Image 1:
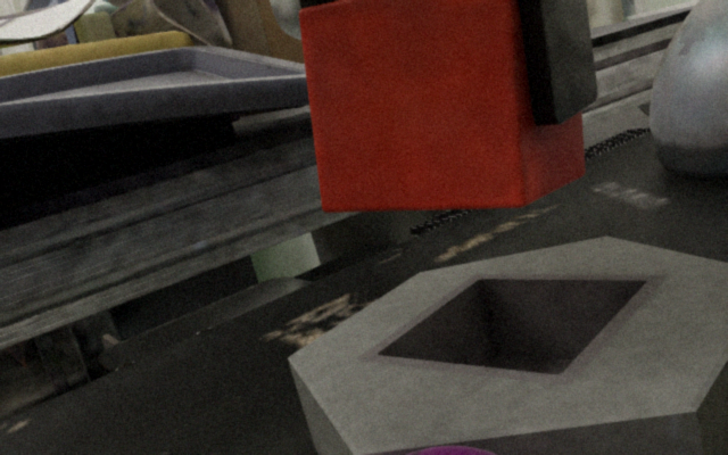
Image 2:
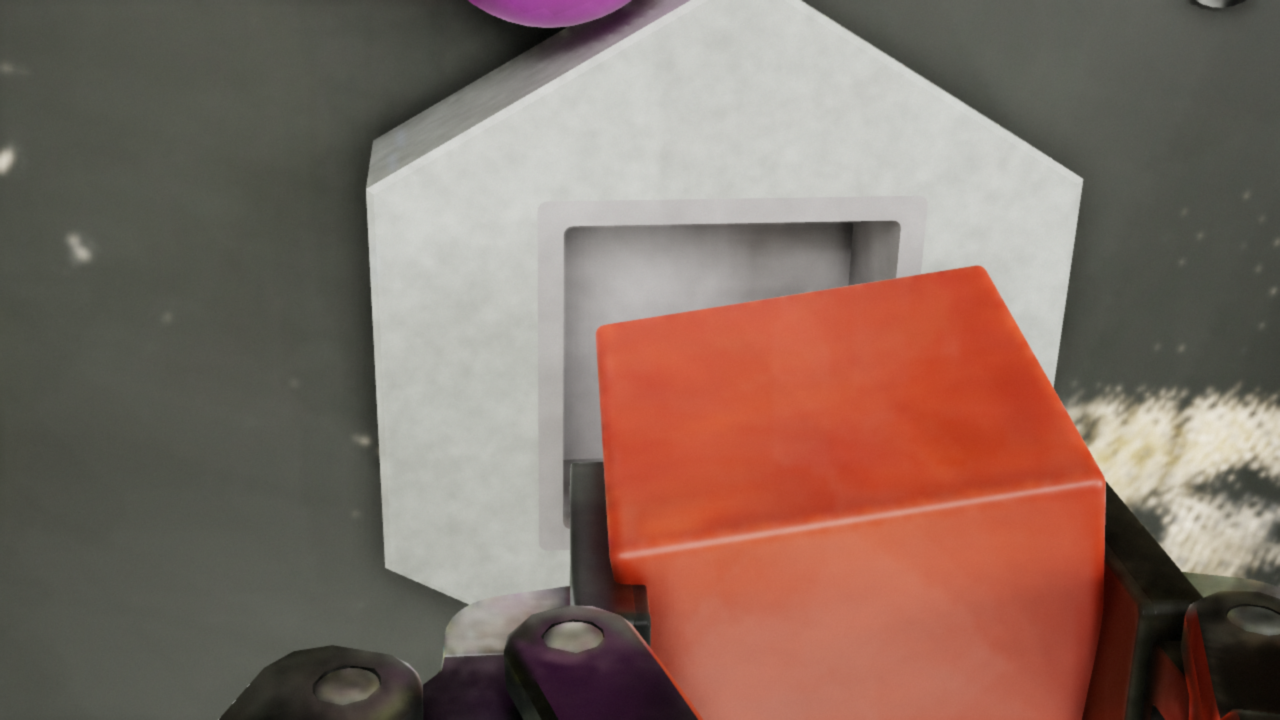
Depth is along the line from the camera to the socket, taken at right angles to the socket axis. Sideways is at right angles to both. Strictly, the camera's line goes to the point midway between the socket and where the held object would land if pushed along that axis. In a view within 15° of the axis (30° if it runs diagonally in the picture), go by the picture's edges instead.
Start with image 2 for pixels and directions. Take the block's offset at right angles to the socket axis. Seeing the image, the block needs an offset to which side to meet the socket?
The left
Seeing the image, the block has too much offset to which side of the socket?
The right
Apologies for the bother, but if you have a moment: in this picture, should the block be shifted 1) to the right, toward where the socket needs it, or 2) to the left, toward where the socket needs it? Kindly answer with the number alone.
2
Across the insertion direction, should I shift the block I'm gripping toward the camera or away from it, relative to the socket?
I should shift it away from the camera.
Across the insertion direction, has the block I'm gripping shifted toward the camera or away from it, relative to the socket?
It has shifted toward the camera.
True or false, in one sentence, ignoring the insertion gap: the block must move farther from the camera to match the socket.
True, it must move farther from the camera.
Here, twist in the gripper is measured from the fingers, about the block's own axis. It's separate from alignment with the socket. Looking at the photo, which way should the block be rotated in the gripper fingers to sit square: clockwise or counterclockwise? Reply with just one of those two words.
clockwise
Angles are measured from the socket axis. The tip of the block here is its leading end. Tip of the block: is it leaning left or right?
Right.
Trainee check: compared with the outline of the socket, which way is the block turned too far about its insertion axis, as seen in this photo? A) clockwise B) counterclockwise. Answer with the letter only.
B
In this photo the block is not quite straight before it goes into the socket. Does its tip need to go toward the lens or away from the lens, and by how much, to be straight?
Away from the lens, 6°
